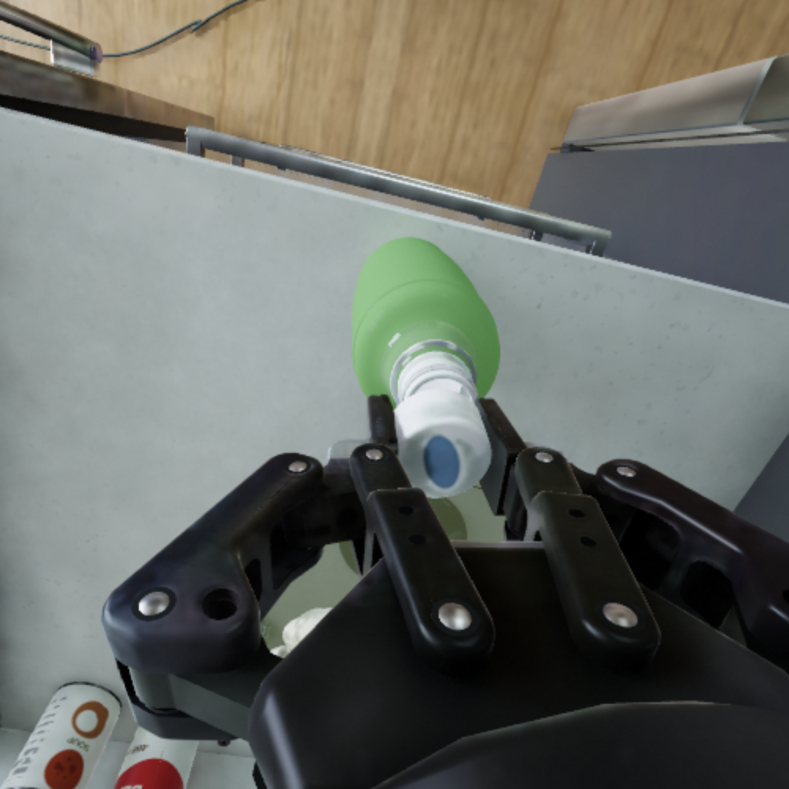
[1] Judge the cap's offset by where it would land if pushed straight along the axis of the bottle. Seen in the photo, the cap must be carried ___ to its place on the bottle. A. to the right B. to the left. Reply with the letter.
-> A
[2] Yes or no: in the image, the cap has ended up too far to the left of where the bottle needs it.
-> Yes
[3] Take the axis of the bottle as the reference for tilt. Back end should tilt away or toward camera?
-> toward
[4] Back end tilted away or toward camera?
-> away
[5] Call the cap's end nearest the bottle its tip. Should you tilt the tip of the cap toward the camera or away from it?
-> away
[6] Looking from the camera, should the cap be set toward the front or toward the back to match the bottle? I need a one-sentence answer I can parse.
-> It should be set toward the back.
